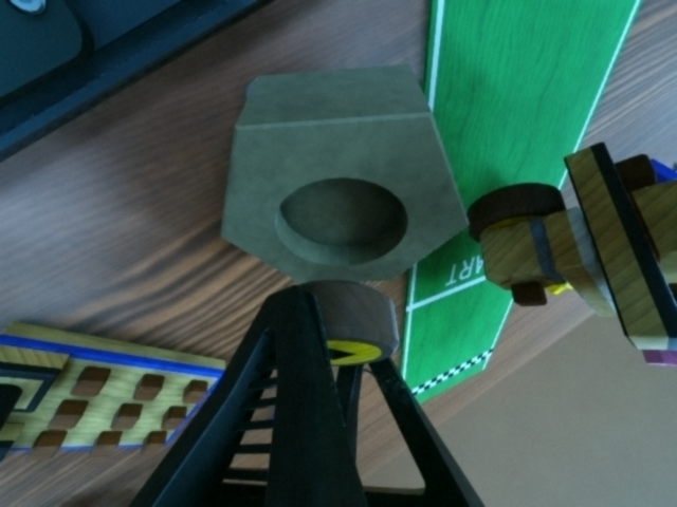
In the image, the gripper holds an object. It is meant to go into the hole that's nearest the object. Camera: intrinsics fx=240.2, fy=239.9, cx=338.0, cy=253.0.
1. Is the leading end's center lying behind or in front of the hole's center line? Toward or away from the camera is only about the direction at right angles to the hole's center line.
Behind
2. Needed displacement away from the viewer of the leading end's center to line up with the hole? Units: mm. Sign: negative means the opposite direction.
-24
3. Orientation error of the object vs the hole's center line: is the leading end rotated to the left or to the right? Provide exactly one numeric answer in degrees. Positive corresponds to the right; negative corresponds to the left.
-0.2
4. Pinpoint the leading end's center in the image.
[332, 305]
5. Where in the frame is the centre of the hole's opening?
[341, 231]
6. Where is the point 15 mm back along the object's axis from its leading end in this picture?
[332, 340]
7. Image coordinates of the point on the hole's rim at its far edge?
[340, 266]
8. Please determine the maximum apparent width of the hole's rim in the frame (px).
133
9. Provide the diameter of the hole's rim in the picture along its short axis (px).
88
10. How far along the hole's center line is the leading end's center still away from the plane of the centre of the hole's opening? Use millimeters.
22 mm
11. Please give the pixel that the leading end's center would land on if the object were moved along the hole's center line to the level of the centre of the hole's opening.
[333, 263]
